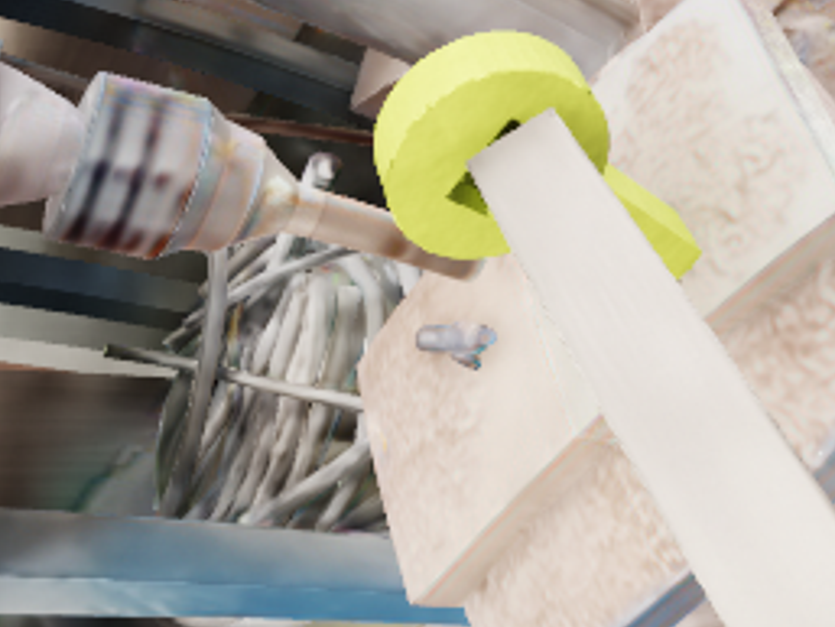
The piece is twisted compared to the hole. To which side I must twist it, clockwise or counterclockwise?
Counterclockwise
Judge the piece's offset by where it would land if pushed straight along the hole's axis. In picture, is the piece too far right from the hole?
Yes
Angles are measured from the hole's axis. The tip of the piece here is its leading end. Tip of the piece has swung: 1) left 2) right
1
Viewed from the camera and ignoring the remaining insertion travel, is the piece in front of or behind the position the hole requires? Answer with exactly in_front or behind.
in_front
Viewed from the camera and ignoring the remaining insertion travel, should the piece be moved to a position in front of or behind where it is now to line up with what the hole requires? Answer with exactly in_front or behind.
behind
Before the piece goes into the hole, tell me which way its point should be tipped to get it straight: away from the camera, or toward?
Toward
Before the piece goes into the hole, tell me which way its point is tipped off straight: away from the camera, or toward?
Away
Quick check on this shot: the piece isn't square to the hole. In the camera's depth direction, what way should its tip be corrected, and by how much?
Toward the camera, 3°
